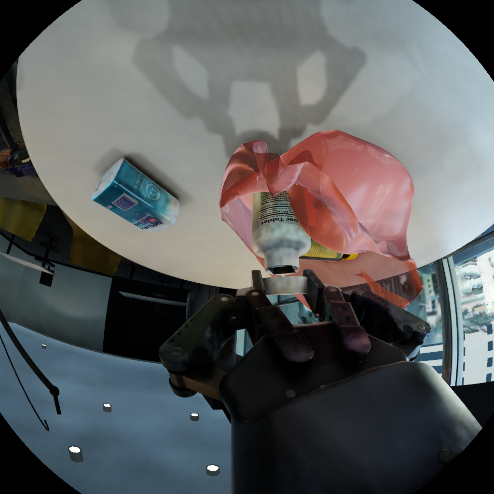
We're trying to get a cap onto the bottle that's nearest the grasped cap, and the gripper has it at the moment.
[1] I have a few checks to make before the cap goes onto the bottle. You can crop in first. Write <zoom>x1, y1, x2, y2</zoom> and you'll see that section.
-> <zoom>230, 220, 330, 320</zoom>
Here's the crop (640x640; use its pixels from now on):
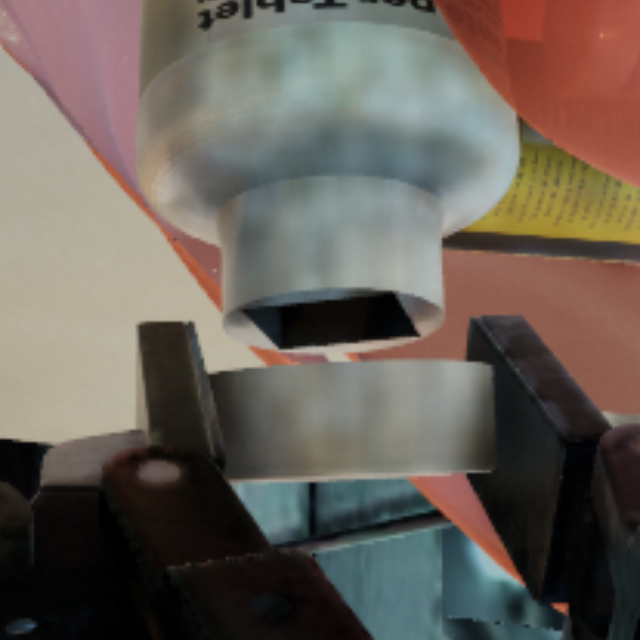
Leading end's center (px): (337, 377)
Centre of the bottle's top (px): (333, 323)
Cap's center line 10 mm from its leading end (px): (340, 456)
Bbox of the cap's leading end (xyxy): [182, 359, 493, 390]
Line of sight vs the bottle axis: 73.1°
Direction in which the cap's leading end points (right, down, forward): [-0.01, -0.97, 0.24]
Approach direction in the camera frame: [0.03, -0.92, 0.40]
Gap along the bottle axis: 11.0 mm
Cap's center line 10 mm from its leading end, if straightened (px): (339, 454)
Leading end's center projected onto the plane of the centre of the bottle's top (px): (335, 294)
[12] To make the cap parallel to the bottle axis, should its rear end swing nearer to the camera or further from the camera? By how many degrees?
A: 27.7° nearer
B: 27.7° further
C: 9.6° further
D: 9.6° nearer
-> D
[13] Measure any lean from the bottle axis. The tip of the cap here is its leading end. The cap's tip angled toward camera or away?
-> toward
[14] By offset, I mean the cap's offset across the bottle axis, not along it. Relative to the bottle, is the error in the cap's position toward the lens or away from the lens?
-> Toward the lens
